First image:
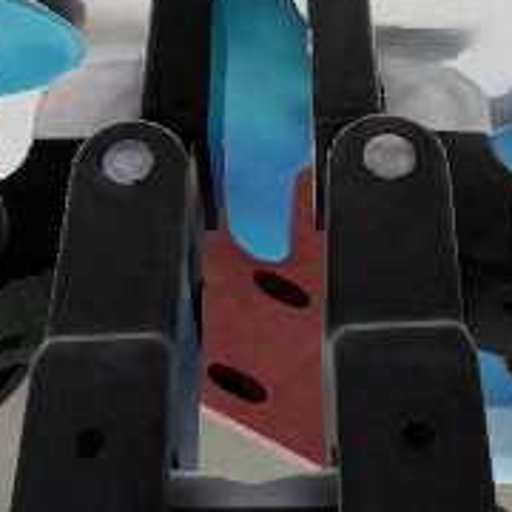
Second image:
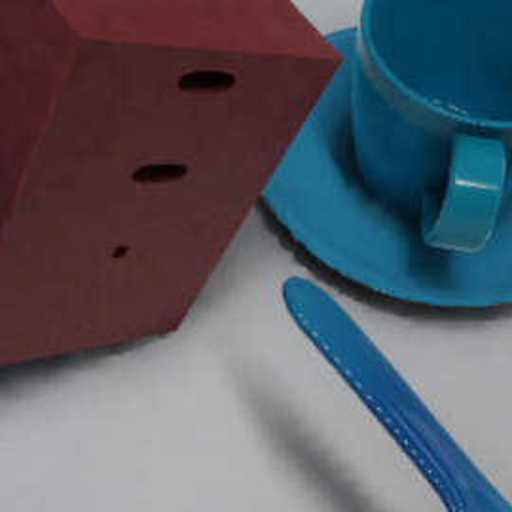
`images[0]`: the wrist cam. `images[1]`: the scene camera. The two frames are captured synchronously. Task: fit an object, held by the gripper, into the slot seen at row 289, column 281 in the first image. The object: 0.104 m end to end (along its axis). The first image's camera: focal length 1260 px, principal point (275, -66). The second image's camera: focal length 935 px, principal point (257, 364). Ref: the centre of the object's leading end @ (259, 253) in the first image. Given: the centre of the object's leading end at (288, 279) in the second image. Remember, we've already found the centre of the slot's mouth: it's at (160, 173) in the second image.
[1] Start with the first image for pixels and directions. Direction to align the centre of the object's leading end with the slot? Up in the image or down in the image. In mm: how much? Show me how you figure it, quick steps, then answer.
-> Leading end at (259, 253), slot at (281, 289)
Gap along the axis ≈ 29.7 mm
Pushed straight in, it lands at (238, 272)
Its miss has a component of 15.9 px up in the image
Scale that way ≈ 5.03 px/mm
Offset = 15.9 / 5.03 = 3.2 mm
So: down, 3.2 mm

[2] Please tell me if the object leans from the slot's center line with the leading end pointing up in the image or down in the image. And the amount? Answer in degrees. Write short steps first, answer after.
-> Leading end at (259, 253)
50 mm back along its center line: (259, 143)
If it were straight, that would be at (308, 207)
The difference has a component of 64.4 px up in the image
At about 6.73 px/mm, that's 64.4 / 6.73 = 9.6 mm
Its tail end leans asin(9.6 / 50) = 11° that way, so its leading end points down in the image
So: down, 11°
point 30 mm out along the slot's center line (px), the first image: (307, 271)
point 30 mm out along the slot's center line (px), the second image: (249, 291)
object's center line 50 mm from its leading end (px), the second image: (474, 499)
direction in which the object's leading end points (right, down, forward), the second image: [-0.63, -0.76, 0.14]
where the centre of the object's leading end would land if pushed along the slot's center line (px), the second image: (200, 167)

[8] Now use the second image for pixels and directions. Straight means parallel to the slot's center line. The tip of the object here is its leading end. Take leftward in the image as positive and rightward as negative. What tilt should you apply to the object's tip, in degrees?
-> -2°

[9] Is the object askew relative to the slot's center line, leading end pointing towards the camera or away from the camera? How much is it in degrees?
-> towards, 14°
